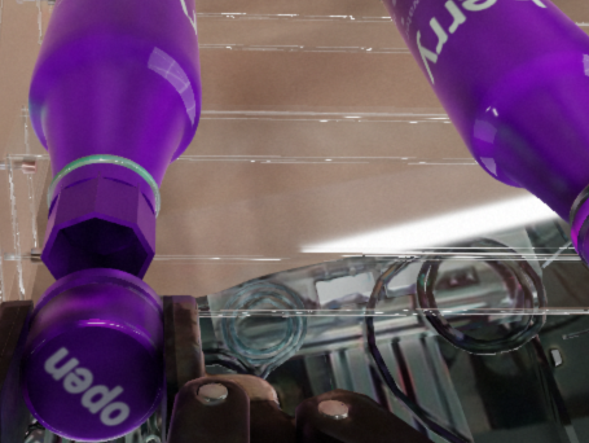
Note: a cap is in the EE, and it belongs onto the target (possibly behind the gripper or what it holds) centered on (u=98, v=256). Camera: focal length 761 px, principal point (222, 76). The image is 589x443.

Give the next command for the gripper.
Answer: Swing the cap's back end 15° away from the camera, pivoting on its leading end. Shift the cap 2.0 mm left and 12.1 mm towards the camera. Then guide it straight on.
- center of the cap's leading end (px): (99, 330)
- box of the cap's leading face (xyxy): [28, 267, 169, 390]
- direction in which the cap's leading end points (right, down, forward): [-0.08, -0.25, 0.96]
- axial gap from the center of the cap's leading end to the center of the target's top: 9.1 mm
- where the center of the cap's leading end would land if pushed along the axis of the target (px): (103, 298)
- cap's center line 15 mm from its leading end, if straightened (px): (93, 391)
